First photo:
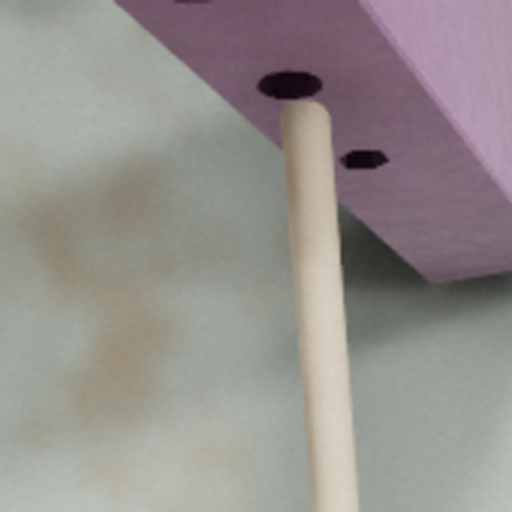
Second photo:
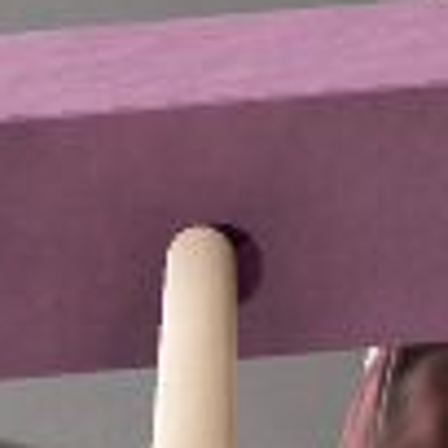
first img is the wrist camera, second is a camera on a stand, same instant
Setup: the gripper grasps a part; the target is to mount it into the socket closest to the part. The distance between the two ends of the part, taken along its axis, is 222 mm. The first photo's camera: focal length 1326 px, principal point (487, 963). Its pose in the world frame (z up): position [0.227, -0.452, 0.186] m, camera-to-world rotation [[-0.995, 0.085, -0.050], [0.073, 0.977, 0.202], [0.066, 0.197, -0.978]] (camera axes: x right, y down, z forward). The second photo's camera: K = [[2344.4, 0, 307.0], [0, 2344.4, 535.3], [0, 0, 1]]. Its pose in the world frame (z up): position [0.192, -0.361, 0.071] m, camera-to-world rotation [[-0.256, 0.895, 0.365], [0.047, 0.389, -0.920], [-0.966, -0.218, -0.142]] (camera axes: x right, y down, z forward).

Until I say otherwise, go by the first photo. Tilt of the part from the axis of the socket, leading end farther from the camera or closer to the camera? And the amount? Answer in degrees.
Farther, 1°
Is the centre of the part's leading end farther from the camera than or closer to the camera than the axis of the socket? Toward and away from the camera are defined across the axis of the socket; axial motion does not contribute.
Closer
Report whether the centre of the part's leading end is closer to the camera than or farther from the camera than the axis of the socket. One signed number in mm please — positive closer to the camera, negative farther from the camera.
1.5
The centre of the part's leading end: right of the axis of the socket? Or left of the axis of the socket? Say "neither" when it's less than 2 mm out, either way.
neither
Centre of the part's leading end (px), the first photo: (304, 109)
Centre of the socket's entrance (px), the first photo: (290, 85)
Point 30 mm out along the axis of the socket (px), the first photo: (324, 454)
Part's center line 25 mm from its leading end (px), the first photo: (334, 420)
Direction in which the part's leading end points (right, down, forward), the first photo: [-0.08, -0.98, -0.19]
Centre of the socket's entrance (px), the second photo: (220, 267)
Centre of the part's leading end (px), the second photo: (201, 257)
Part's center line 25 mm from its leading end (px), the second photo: (198, 387)
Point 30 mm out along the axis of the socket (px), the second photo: (227, 433)
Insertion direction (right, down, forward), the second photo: [-0.05, -0.39, 0.92]
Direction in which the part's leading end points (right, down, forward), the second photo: [-0.04, -0.38, 0.92]
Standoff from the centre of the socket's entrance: 2.5 mm
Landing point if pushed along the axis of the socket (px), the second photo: (200, 246)
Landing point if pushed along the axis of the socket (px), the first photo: (301, 76)
